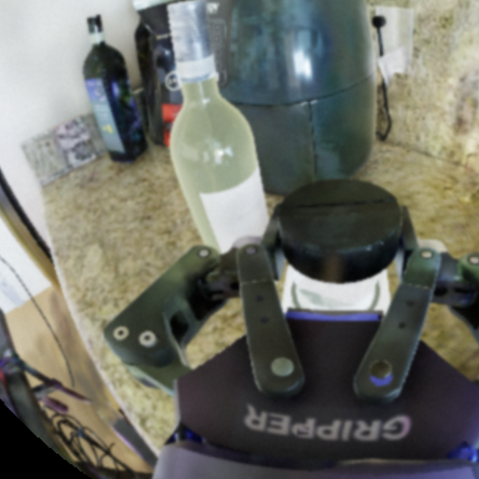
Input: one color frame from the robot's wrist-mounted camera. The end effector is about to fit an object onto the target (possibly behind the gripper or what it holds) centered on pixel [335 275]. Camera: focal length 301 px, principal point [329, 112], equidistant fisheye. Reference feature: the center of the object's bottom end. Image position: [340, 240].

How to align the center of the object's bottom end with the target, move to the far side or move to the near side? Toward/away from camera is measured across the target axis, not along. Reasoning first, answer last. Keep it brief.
Lower end at [340, 240], target at [335, 275]
Gap along the axis ≈ 40.3 mm
Pushed straight on, it lands at [340, 284]
Its miss has a component of 9.3 px to the near side
Scale that way ≈ 1.4 px/mm
Offset = 9.3 / 1.4 = 6.6 mm
Answer: Far side
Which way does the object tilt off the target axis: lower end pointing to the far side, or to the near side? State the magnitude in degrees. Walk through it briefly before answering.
If it were straight, the object would be seen about 40° from end-on
It's seen about 48° from end-on
Its upper end leans 48 - 40 = 8° to the far side, so its lower end points to the near side
Answer: Near side, 8°
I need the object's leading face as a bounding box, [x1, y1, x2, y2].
[282, 208, 398, 284]
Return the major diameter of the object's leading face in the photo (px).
116 px
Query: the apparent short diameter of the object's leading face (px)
76 px
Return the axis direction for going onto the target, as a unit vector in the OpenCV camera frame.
[0.03, 0.90, 0.43]
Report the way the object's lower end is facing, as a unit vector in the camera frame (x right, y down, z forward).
[0.02, 0.96, 0.30]
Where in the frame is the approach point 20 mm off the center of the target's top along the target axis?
[334, 255]
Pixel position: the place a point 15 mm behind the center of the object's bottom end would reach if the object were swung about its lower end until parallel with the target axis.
[340, 219]
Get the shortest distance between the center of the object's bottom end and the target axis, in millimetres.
7.2 mm
